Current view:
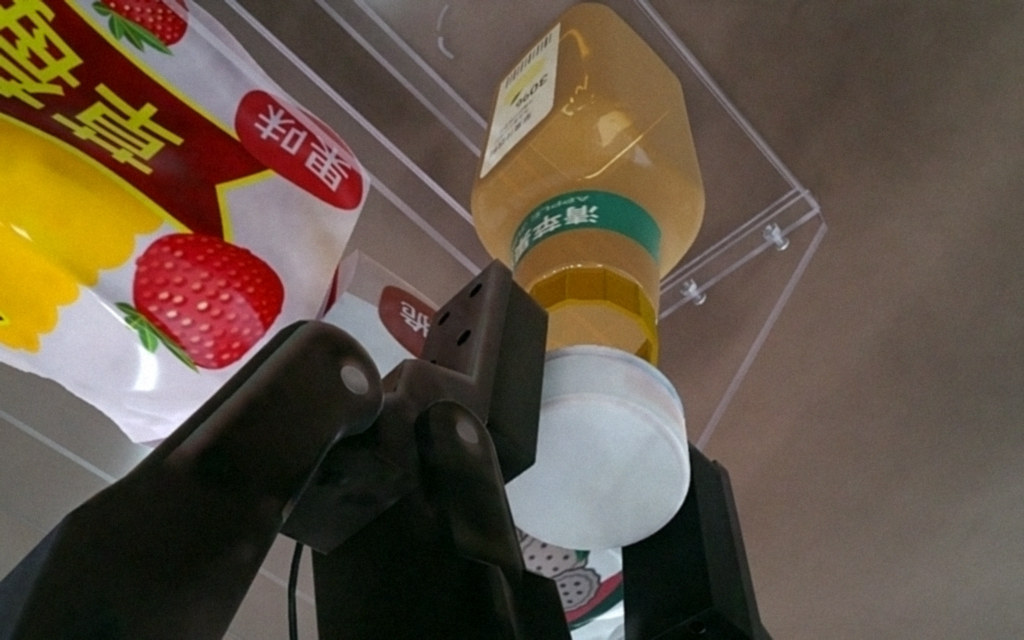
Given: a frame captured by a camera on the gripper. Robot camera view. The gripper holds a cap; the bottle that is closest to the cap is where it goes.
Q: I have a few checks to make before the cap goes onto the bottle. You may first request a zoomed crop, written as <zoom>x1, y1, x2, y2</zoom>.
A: <zoom>430, 240, 740, 550</zoom>
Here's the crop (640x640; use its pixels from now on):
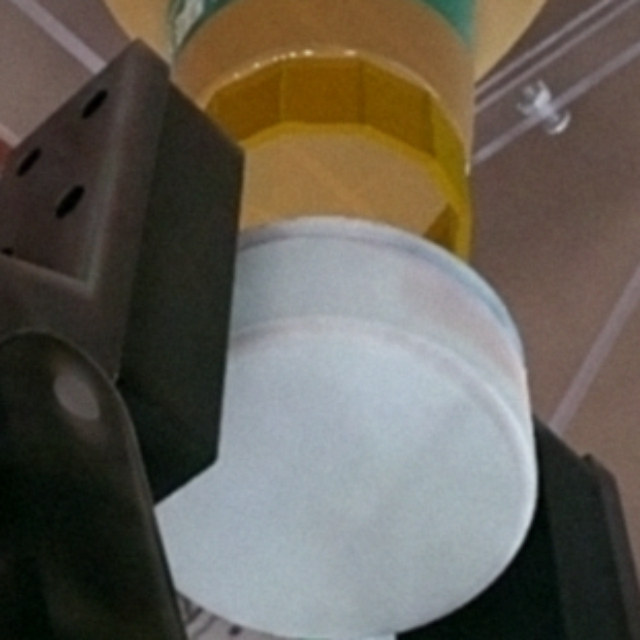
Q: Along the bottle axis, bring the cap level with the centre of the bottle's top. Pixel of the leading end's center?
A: (325, 241)
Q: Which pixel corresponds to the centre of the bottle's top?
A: (320, 243)
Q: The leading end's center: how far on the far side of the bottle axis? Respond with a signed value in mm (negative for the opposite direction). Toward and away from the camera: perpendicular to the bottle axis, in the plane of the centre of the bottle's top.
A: -0.3
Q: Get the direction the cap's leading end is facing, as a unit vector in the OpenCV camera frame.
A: [0.09, -0.51, 0.85]
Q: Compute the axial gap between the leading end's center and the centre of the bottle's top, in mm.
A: 21.8 mm
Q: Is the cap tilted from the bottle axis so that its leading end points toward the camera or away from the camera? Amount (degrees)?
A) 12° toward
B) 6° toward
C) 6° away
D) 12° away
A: C
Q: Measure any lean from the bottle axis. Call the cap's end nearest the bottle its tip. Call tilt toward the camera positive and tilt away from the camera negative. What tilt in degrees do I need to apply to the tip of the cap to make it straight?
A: +6°
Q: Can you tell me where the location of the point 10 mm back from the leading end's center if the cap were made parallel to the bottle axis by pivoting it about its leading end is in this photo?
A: (323, 454)
